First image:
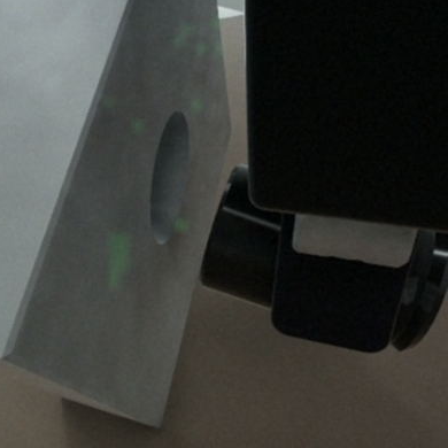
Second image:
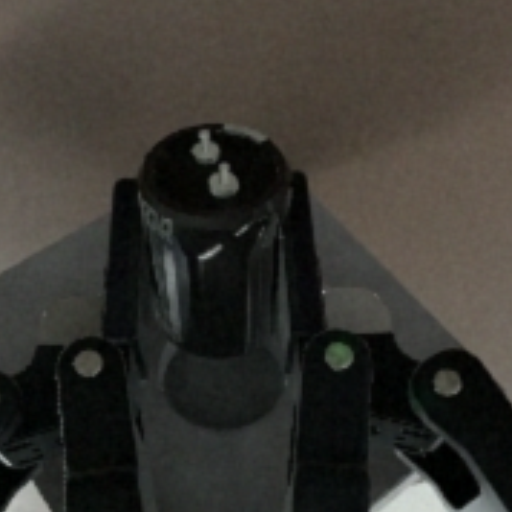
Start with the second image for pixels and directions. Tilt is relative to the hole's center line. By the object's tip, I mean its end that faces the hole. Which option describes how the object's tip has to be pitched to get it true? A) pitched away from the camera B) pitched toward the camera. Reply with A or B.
A
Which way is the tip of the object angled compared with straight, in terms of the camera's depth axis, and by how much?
Toward the camera, 9°
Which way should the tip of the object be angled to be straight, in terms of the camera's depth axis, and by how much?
Away from the camera, 9°
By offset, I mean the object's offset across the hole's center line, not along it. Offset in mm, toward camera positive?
-11.0 mm
